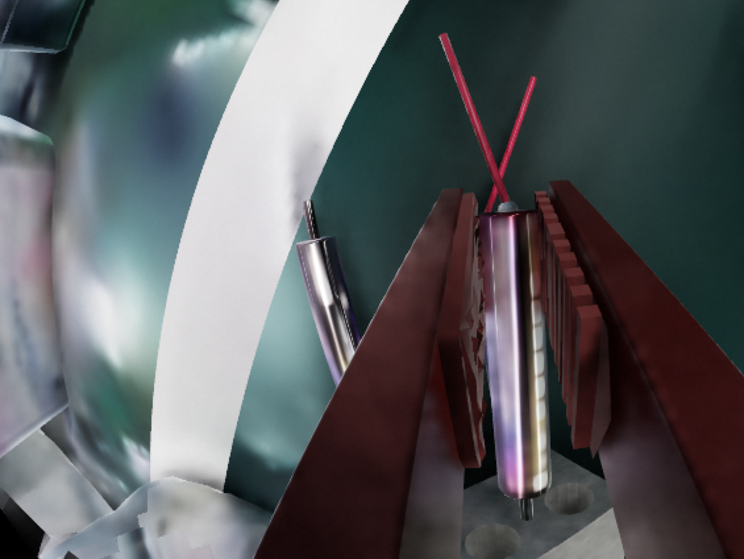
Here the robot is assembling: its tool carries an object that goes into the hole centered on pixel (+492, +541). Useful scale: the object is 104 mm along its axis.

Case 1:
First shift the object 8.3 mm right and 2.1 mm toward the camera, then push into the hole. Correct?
No. That move goes the wrong way. Swing the object's back end 4° toward the camera, pivoting on its leading end. Move the object 8.3 mm left and 2.1 mm toward the camera. Then slide it straight in.
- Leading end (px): (526, 517)
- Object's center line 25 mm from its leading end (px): (521, 432)
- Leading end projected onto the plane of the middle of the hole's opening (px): (528, 531)
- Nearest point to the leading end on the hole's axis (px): (490, 527)
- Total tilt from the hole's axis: 4°
